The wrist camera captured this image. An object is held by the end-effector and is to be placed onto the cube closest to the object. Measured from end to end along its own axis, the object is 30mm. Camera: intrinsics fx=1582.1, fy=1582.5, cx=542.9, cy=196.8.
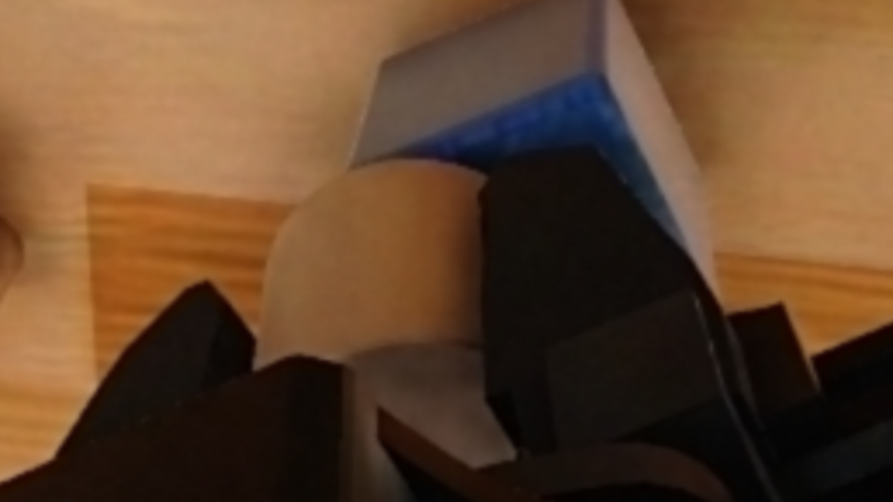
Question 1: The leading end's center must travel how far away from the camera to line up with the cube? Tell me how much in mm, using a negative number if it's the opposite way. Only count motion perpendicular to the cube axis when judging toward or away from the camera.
-3.9

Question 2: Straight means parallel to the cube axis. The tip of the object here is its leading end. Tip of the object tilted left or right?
Left

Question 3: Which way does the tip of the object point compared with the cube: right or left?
Left
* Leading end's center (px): (413, 283)
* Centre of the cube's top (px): (532, 256)
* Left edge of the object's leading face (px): (265, 271)
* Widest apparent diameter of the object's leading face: 293 px
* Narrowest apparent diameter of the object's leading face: 244 px
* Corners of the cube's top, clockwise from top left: (332, 187), (601, 77), (725, 323), (473, 414)
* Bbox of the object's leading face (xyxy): [266, 156, 558, 400]
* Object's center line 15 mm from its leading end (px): (414, 373)
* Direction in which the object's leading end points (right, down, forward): [-0.08, -0.50, 0.86]
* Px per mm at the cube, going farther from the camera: 8.5
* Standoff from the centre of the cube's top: 2.4 mm
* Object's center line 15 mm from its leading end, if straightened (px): (393, 373)
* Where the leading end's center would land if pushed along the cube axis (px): (416, 270)
